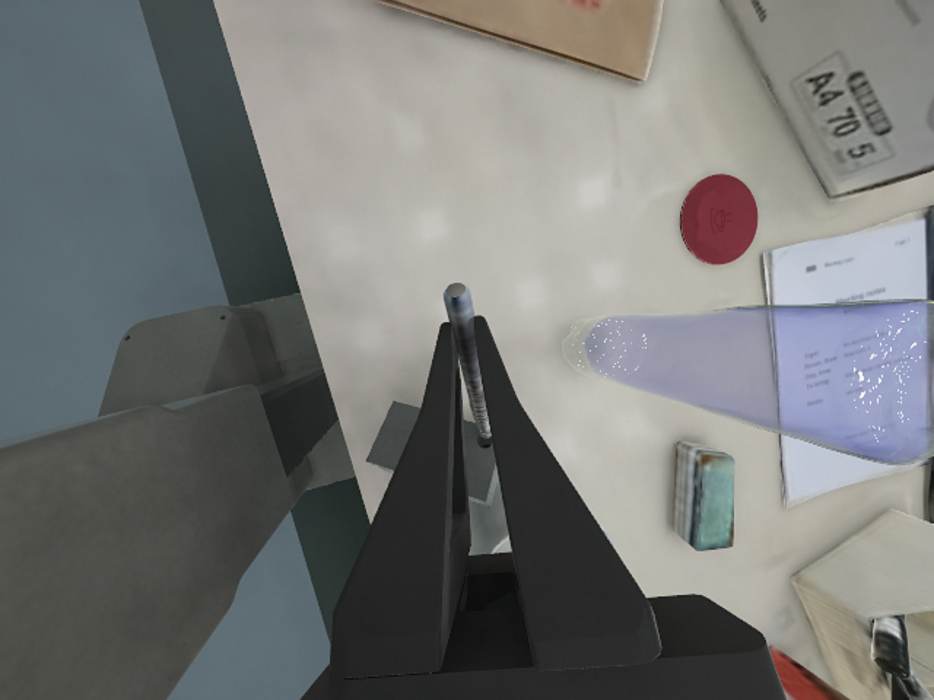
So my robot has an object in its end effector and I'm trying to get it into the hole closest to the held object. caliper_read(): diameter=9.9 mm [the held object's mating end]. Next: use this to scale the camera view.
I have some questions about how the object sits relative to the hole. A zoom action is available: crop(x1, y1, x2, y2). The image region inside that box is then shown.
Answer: crop(410, 340, 560, 490)
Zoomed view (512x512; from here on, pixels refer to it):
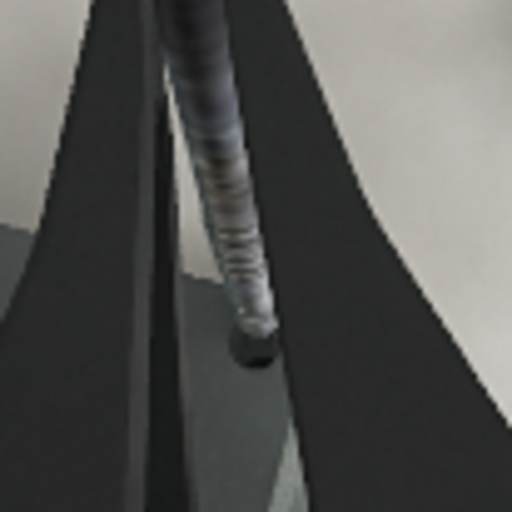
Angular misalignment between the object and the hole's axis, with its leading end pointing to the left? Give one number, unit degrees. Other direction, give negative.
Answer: 1
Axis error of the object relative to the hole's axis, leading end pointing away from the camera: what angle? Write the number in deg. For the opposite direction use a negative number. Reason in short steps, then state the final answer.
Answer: If it were straight, the object would be seen about 17° from end-on
It's seen about 19° from end-on
Its rear end leans 19 - 17 = 2° further from the camera, so its leading end points nearer to the camera
=> -2
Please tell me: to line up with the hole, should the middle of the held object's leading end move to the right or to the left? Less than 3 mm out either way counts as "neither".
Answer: neither
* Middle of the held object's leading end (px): (258,316)
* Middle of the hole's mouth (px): (254,343)
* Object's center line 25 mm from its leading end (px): (248,267)
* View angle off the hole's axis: 15 degrees
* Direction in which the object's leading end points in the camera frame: [0.12, 0.56, 0.82]
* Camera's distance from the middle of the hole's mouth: 21.2 cm
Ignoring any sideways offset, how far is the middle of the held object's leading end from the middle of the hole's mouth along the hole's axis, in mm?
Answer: Hard to tell at this size: probably 4 to 26 mm. A closer look would help.
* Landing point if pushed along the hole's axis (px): (262,332)
